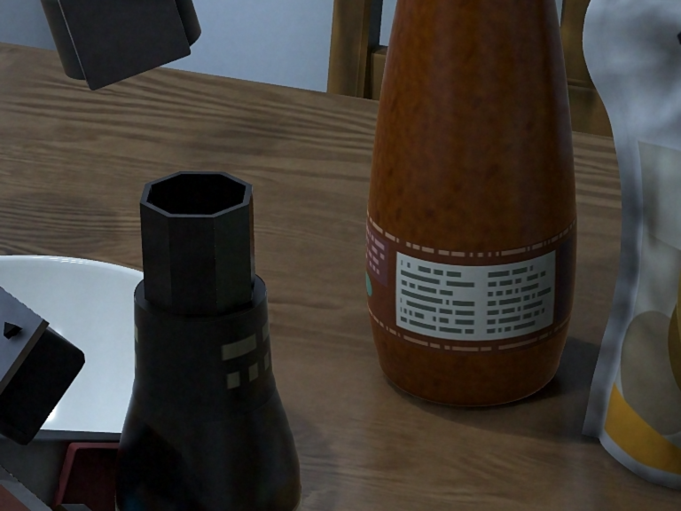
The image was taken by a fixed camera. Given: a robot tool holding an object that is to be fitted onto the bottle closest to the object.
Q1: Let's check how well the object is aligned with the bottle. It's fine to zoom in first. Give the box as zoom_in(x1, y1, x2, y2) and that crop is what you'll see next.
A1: zoom_in(0, 0, 340, 340)
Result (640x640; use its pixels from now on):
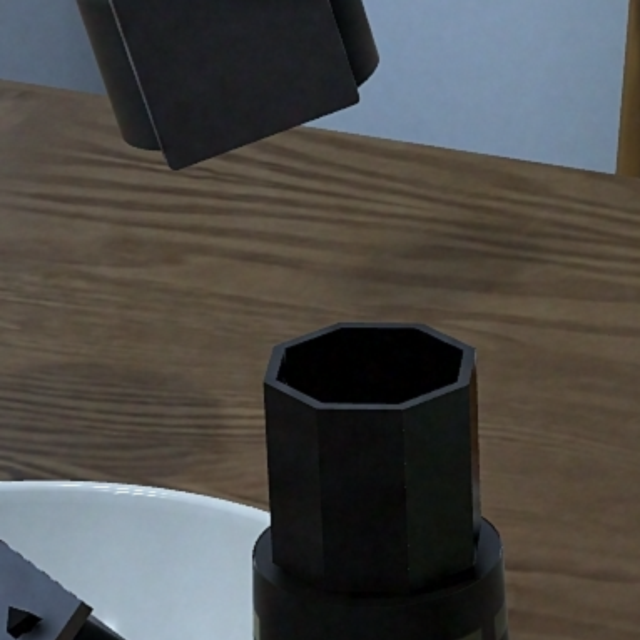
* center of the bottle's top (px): (371, 364)
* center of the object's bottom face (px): (250, 94)
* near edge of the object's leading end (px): (248, 137)
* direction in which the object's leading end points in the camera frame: [0.26, 0.88, 0.40]
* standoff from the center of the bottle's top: 31 mm
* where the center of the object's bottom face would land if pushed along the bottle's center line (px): (261, 335)
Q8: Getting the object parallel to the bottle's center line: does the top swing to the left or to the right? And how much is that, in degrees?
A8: 15 degrees right
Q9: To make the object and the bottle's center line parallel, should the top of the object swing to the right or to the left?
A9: right
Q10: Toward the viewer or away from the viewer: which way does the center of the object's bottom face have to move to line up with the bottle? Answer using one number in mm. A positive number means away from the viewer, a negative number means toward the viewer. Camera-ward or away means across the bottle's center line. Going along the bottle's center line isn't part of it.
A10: -10
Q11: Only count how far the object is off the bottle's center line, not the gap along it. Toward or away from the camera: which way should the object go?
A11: Toward the camera
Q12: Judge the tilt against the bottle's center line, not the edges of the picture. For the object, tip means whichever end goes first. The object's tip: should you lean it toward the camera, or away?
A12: away
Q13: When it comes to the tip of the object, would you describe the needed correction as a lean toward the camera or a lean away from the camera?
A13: Away
